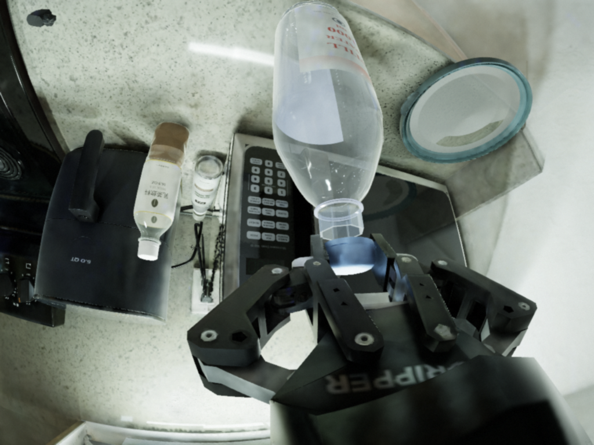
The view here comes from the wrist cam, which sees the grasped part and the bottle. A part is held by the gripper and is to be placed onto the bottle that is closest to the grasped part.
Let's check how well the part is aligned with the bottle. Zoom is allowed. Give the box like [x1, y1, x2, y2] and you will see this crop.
[290, 180, 390, 280]
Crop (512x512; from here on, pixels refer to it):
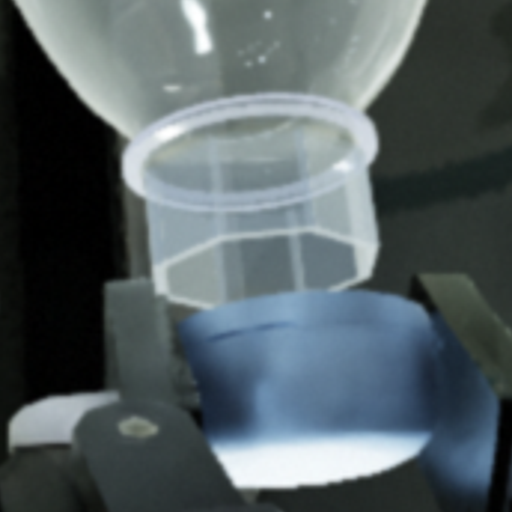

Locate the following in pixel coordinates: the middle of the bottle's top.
(265, 273)

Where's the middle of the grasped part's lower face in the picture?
(294, 332)

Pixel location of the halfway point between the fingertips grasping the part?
(282, 350)

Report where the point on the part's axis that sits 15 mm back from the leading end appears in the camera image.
(304, 455)

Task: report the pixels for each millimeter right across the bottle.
8.8

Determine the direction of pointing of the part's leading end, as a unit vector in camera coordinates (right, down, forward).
[-0.02, -0.92, 0.39]

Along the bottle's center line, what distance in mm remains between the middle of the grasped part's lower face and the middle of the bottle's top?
4.4 mm

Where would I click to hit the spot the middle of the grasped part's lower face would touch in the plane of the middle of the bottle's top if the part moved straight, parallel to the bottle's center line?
(290, 298)

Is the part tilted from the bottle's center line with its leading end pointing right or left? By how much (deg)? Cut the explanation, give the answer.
Right, 0.9°

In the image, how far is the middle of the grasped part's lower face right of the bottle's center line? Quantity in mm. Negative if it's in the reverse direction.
+2.6

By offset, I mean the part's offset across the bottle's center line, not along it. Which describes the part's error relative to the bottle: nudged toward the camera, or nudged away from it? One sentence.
It's nudged away from the camera.

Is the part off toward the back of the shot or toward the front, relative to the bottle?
Toward the back
